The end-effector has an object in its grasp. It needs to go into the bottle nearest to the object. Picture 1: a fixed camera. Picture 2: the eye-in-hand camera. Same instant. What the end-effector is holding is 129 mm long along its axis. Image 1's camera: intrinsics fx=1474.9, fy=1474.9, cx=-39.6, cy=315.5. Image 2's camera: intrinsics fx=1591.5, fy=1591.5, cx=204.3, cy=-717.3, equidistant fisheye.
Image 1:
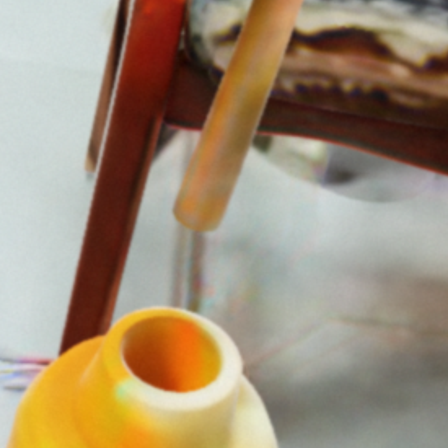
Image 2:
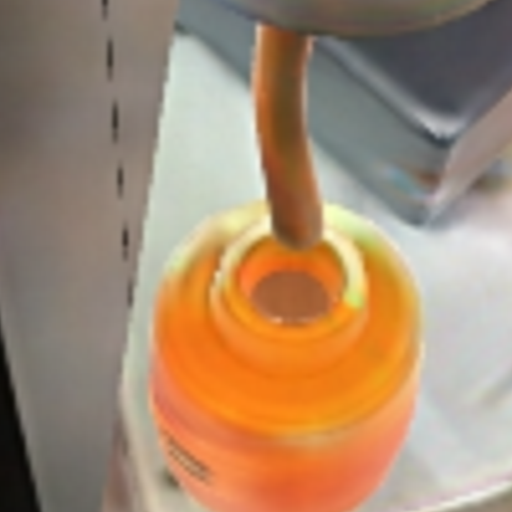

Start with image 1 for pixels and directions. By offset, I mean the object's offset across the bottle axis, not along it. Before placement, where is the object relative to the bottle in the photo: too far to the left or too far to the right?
It's too far to the left.

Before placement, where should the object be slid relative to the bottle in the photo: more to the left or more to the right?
It should be slid more to the right.

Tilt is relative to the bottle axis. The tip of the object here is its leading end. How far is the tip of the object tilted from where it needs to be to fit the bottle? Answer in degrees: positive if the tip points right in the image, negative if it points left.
-2°

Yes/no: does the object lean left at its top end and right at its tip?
no

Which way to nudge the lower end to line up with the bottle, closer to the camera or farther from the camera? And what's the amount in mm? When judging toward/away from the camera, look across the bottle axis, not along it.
0 mm
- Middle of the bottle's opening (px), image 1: (172, 354)
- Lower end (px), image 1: (196, 219)
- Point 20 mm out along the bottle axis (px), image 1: (202, 256)
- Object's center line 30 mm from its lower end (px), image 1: (256, 37)
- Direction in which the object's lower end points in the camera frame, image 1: [-0.12, 0.67, 0.74]
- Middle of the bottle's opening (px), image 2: (292, 275)
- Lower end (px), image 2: (297, 229)
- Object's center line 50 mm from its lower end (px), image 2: (313, 52)
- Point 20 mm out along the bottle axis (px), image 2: (296, 228)
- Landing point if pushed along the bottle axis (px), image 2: (292, 289)
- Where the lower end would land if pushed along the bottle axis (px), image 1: (157, 348)
